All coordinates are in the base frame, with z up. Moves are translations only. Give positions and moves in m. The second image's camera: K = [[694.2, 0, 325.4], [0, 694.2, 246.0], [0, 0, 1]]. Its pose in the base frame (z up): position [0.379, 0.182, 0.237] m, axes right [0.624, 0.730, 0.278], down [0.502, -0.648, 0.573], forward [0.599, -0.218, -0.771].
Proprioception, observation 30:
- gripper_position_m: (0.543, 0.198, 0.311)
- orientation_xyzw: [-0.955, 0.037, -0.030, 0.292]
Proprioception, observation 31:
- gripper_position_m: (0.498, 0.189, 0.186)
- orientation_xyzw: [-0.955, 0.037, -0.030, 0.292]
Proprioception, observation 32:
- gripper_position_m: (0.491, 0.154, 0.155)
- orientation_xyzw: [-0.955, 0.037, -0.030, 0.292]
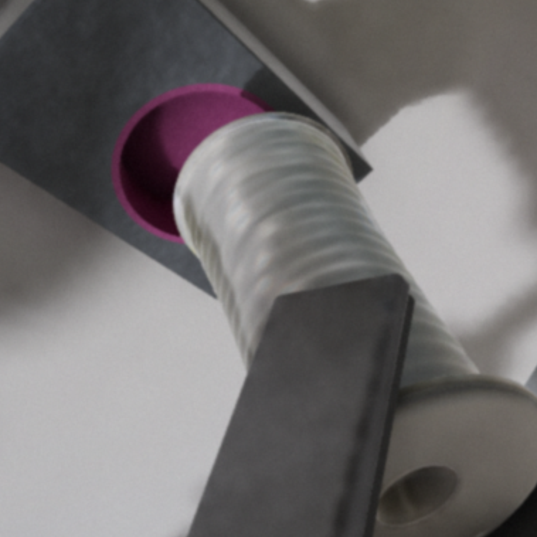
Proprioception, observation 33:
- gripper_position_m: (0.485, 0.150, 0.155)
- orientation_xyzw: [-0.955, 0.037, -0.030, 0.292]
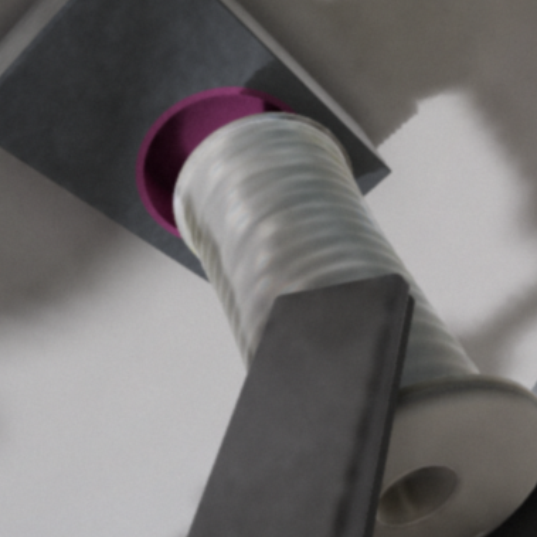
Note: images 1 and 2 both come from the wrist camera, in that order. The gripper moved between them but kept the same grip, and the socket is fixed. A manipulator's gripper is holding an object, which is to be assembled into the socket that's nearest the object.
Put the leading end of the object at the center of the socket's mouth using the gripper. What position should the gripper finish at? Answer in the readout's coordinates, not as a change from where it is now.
(0.487, 0.140, 0.124)
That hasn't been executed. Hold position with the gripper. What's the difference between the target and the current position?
(0.000, 0.000, 0.000)
